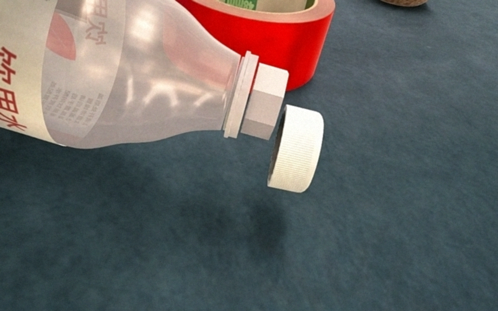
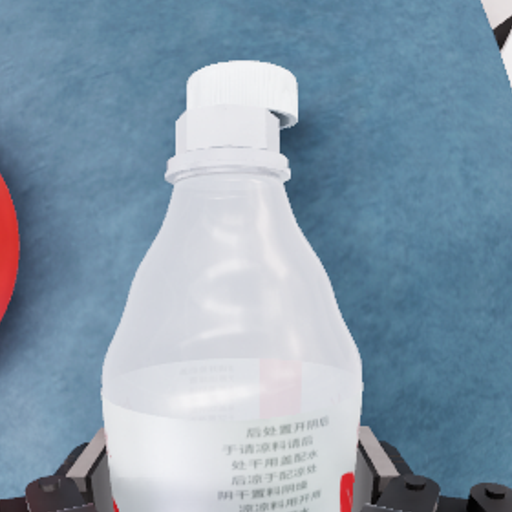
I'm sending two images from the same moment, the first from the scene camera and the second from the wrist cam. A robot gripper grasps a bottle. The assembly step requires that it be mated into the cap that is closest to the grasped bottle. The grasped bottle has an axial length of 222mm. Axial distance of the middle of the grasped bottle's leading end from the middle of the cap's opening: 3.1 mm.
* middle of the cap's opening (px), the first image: (276, 145)
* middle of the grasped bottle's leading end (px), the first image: (278, 105)
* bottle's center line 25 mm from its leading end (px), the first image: (211, 86)
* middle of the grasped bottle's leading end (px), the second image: (226, 119)
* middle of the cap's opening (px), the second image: (242, 121)
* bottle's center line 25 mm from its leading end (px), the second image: (228, 211)
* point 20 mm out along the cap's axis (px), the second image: (243, 187)
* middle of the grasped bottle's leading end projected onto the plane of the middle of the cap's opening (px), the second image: (226, 108)
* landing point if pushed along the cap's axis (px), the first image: (286, 107)
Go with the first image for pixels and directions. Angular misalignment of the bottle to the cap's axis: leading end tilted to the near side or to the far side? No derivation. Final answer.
far side
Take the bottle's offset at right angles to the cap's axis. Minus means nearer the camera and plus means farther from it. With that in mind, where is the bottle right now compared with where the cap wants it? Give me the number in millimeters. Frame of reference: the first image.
-5.3 mm
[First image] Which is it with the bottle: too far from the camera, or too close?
Too close to the camera, 5.3 mm.
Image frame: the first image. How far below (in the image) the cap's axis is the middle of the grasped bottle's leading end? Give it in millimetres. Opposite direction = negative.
-14.7
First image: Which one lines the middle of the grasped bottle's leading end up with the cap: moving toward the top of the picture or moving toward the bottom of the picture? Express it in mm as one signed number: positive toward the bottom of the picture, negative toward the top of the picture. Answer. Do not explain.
14.7
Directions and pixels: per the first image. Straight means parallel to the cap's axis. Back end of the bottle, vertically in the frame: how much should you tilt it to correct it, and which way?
3°, down
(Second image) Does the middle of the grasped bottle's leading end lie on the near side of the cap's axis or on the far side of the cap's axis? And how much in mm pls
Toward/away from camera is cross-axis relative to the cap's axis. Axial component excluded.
near side, 15.0 mm
